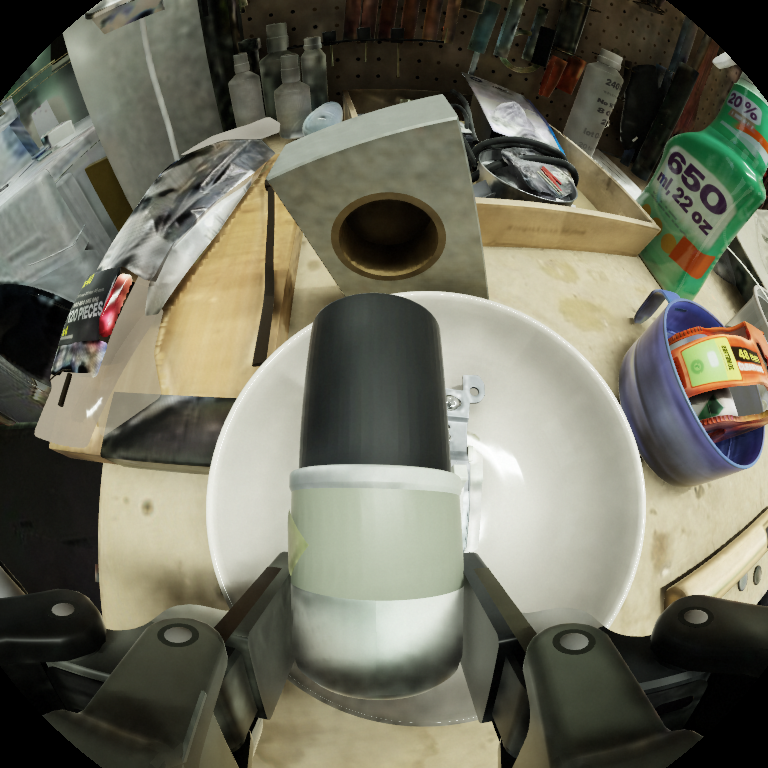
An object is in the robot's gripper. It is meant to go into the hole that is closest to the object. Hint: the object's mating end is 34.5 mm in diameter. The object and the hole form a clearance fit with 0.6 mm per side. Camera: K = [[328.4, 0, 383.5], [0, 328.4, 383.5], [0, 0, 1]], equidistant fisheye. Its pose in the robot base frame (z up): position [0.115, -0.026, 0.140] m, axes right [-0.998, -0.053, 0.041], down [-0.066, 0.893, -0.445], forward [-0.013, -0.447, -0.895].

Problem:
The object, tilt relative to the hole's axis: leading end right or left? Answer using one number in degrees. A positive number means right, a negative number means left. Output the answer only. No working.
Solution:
0
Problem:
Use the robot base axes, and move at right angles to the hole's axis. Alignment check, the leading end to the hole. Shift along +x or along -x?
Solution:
-x
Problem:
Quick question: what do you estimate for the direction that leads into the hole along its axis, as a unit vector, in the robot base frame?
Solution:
[0.06, -1.00, 0.00]
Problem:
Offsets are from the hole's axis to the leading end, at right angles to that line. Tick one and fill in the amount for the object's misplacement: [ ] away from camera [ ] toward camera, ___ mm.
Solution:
Toward camera, 3 mm
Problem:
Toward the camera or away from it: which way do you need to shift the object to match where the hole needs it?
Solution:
Away
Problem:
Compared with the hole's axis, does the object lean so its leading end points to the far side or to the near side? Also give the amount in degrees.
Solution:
3 deg to the near side
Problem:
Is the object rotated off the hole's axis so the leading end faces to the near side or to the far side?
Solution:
Near side
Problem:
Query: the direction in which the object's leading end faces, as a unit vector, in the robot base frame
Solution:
[0.06, -1.00, 0.05]
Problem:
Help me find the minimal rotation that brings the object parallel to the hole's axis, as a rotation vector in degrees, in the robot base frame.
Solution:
[3, 0, 0]
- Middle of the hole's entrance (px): [388, 241]
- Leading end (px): [375, 329]
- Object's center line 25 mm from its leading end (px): [374, 419]
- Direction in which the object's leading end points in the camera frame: [0.00, -0.92, 0.40]
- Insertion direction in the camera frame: [0.00, -0.90, 0.45]
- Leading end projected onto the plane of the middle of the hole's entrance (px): [376, 233]
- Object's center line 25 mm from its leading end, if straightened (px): [374, 418]
